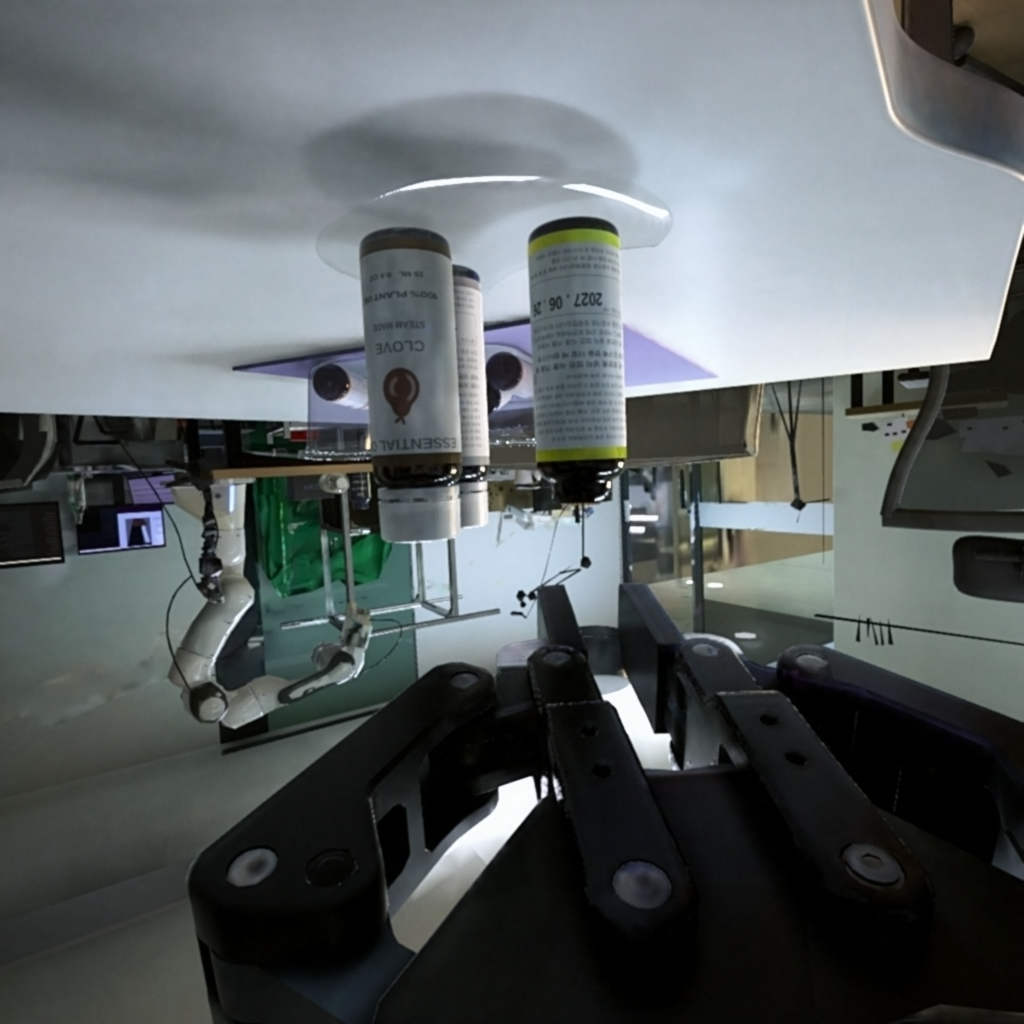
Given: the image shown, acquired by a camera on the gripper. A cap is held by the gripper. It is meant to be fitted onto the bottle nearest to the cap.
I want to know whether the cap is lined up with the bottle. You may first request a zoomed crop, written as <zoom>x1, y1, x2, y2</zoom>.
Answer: <zoom>470, 430, 760, 720</zoom>
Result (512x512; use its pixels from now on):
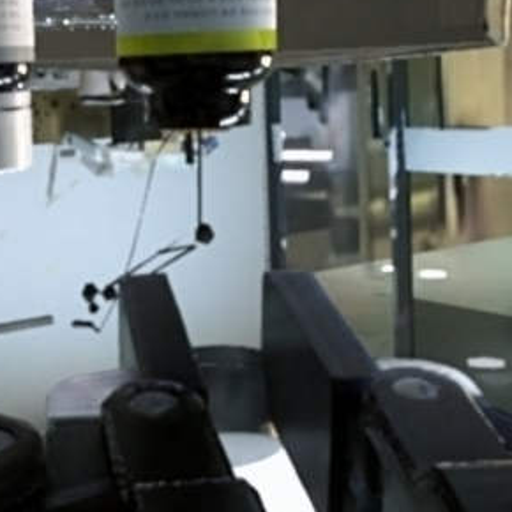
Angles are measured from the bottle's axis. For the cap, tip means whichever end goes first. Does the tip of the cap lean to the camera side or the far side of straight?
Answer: It leans to the far side, by 35°.
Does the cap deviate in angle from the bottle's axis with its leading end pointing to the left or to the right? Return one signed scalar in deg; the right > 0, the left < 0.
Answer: -4
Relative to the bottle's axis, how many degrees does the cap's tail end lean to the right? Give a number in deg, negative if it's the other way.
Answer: 4
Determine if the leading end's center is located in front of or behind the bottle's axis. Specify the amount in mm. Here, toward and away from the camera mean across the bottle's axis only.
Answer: Unclear from this view: probably between 7.0 mm in front and 10.0 mm behind. A closer look or another angle would help.
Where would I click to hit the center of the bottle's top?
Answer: (198, 125)
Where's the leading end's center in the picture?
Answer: (206, 367)
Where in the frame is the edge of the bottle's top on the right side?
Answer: (252, 123)
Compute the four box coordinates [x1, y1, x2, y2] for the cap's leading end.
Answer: [139, 343, 273, 389]
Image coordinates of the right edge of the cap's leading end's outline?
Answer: (273, 362)
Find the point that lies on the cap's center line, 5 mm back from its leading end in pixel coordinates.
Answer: (209, 398)
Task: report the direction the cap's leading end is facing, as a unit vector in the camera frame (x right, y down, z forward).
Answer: [-0.05, -0.86, 0.51]
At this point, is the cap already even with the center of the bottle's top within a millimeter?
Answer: No
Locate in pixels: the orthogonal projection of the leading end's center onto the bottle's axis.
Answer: (207, 380)
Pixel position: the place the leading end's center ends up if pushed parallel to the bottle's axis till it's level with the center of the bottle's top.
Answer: (197, 123)
